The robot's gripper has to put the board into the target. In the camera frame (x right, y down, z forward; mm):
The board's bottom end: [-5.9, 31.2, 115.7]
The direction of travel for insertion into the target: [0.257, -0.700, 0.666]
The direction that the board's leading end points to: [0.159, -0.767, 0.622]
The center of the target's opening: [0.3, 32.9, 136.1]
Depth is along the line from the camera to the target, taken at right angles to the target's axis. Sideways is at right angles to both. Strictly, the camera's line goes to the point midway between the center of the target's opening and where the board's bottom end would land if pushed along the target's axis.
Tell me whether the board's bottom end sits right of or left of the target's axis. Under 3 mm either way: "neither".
left
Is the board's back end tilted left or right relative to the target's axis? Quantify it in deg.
6° right
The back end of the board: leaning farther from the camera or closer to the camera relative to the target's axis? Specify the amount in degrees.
4° farther
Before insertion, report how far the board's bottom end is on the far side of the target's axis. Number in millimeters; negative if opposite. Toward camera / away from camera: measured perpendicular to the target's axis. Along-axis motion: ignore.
-15.3
